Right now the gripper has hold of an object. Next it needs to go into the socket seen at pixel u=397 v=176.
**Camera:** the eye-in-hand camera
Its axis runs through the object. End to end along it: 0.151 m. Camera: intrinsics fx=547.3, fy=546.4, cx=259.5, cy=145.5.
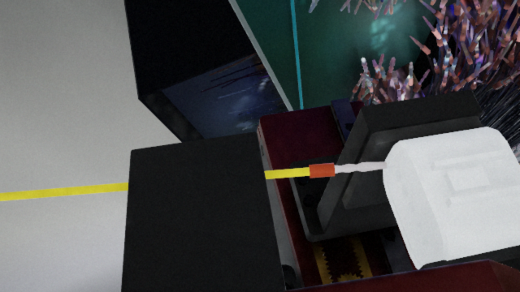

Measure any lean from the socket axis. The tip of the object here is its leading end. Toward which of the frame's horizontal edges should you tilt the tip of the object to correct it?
Toward the top edge

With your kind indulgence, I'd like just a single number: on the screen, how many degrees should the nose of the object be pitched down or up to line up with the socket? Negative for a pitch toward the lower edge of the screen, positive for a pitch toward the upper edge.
+5°

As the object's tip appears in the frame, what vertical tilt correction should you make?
Tip tilted up

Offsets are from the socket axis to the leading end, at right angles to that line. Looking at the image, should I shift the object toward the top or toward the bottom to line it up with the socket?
Shift it toward the bottom of the image.

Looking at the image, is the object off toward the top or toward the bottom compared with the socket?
It's off toward the top of the image.

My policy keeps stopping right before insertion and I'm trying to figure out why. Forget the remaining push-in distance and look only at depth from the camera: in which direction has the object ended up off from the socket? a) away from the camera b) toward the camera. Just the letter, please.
a

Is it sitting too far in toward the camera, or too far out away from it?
Too far out away from it

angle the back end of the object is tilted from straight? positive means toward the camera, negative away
-12°
